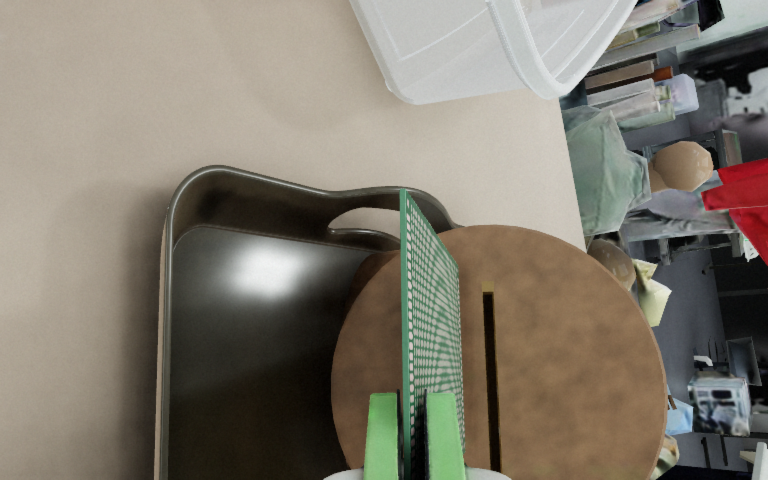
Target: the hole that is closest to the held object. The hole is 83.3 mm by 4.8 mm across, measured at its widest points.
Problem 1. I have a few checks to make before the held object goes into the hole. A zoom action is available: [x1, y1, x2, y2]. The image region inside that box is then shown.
[260, 70, 670, 480]
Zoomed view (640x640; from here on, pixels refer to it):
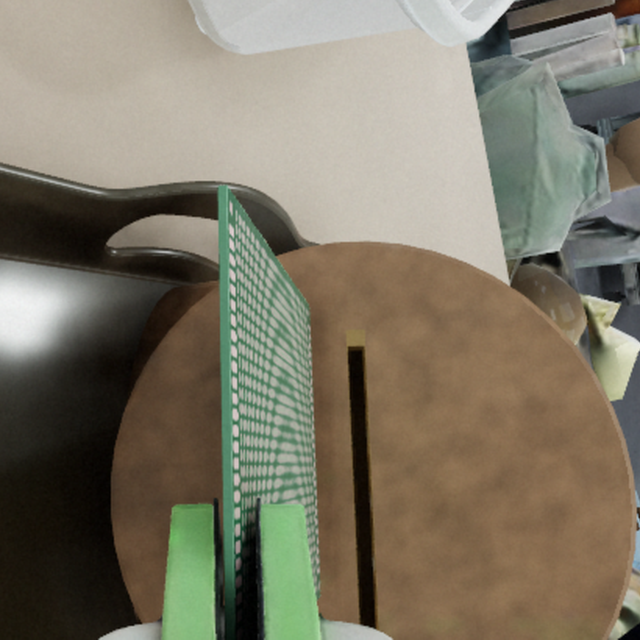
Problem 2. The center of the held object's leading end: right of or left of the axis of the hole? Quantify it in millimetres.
14 mm left
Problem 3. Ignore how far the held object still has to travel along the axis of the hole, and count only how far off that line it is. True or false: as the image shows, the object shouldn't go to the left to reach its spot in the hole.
True
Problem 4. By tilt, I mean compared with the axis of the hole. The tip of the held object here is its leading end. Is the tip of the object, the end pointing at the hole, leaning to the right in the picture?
Yes
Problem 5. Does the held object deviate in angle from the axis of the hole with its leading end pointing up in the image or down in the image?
Down
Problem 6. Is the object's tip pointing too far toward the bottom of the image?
Yes
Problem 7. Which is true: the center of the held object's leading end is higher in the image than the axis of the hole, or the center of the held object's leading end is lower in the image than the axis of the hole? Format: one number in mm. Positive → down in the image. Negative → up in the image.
-13
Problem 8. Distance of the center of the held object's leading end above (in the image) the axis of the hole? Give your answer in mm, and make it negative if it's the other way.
13
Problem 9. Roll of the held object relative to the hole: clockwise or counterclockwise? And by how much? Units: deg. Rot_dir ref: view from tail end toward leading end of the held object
0 degrees
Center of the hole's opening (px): (362,494)
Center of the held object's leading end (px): (312,446)
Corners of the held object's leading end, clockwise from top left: (304,306), (309,306), (320,595), (315,595)
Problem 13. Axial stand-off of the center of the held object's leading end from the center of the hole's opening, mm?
Can't tell exactly from nearly end-on: probably 0 to 14 mm. A look from the side would help.
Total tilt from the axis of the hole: 6 degrees
